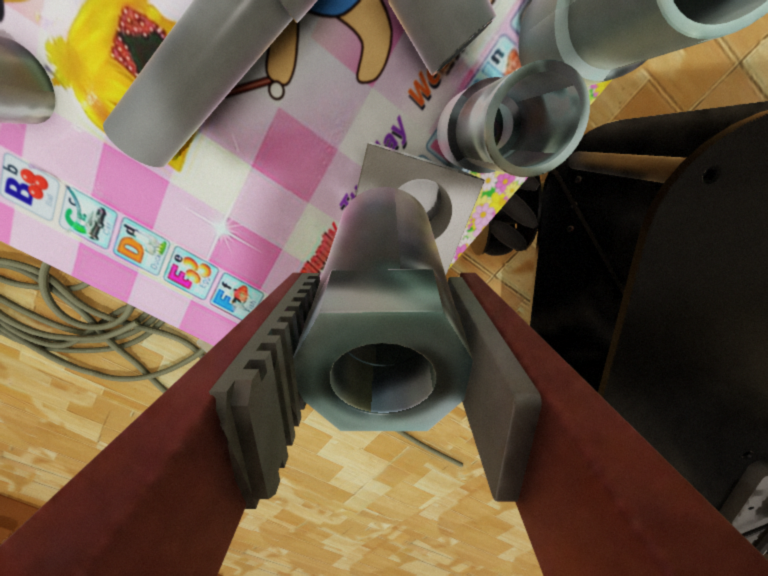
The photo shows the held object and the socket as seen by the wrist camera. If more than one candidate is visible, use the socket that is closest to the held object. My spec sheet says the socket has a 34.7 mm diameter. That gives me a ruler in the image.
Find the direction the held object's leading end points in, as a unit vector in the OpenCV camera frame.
[0.01, -0.57, 0.82]
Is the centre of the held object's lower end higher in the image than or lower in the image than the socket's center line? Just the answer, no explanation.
higher
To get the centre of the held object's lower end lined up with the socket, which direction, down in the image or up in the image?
down
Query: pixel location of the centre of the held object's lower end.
x=384, y=232
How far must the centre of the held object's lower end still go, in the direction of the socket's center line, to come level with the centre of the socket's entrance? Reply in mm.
Hard to tell from nearly end-on: about 53 to 71 mm. A look from the side would settle it.
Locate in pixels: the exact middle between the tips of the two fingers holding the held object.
x=383, y=310
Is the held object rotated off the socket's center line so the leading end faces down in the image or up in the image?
up
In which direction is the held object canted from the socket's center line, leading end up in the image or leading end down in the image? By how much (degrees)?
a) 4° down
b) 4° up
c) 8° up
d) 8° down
c
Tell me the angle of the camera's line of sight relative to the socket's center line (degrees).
14°
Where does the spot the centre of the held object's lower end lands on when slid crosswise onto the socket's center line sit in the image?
x=435, y=248
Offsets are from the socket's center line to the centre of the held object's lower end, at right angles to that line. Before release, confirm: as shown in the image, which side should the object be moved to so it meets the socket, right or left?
Right
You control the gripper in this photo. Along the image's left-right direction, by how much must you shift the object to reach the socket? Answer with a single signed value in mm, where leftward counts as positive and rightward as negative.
-18 mm
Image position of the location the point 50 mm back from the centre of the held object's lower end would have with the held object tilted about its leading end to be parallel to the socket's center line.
x=382, y=299
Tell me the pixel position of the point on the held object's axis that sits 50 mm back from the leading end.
x=383, y=328
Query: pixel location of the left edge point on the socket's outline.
x=387, y=212
